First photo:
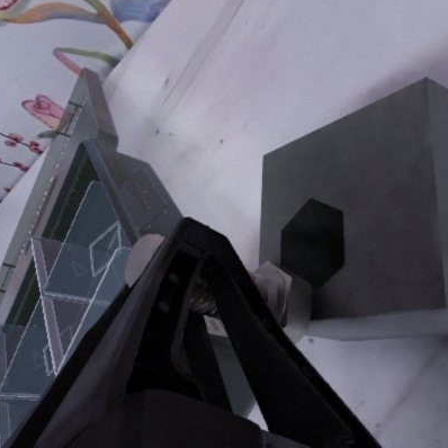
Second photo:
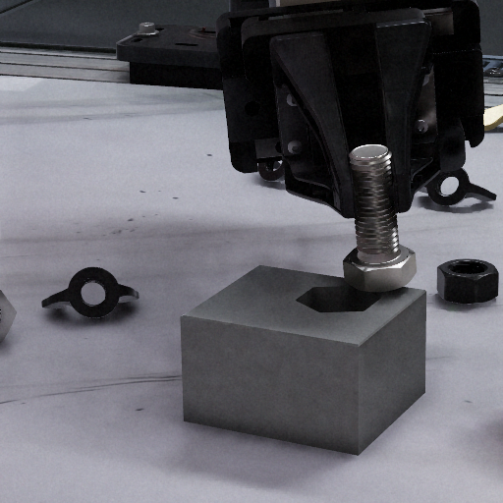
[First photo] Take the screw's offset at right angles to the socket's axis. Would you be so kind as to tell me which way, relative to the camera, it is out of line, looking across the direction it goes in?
Away from the camera

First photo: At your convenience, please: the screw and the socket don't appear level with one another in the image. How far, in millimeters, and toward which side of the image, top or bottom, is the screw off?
Toward the bottom, 21 mm

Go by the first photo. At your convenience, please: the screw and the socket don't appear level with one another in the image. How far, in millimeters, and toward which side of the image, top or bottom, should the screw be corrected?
Toward the top, 21 mm

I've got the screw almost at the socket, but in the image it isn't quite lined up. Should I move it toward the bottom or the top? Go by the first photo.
top

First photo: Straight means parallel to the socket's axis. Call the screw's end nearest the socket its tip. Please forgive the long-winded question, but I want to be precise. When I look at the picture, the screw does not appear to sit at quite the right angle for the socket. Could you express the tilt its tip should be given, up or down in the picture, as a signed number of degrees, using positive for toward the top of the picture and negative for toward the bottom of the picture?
+7°

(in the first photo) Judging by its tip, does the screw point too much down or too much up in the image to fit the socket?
down
